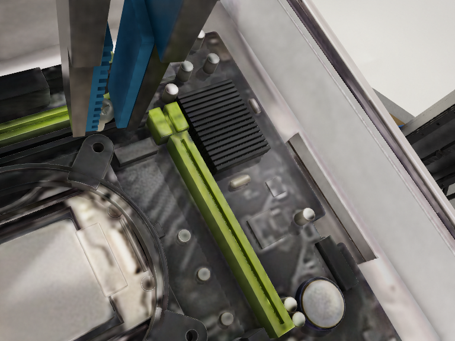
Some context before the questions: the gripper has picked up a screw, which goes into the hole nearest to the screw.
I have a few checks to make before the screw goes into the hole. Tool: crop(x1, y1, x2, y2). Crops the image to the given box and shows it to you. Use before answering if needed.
crop(40, 80, 140, 180)
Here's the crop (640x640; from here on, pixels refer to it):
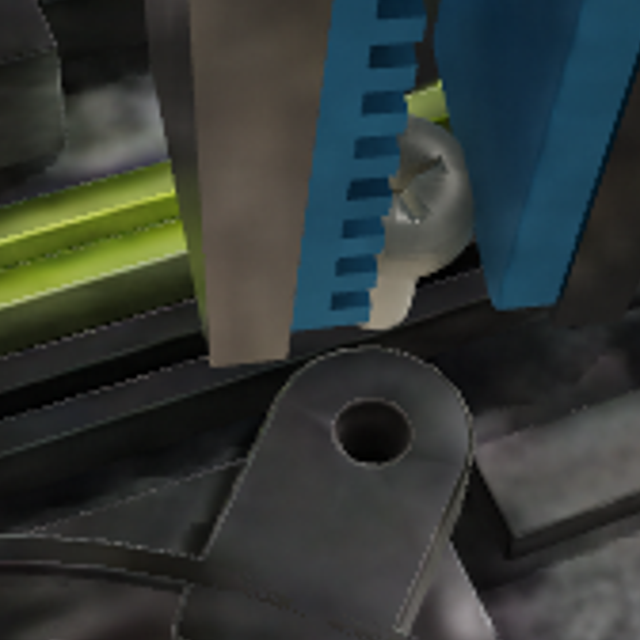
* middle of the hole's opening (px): (373, 432)
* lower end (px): (373, 299)
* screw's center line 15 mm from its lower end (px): (396, 180)
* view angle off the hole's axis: 24.9°
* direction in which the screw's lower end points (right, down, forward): [-0.34, 0.31, 0.89]
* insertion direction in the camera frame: [-0.31, 0.37, 0.88]
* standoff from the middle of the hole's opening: 18.8 mm
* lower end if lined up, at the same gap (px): (389, 288)
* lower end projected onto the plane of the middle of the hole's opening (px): (358, 442)

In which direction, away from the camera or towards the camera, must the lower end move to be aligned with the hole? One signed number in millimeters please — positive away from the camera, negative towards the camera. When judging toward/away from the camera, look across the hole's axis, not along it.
0.8

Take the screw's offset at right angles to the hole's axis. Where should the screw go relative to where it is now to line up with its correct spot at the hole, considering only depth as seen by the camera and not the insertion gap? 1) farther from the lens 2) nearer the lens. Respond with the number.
1

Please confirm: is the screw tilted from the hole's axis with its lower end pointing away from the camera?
yes
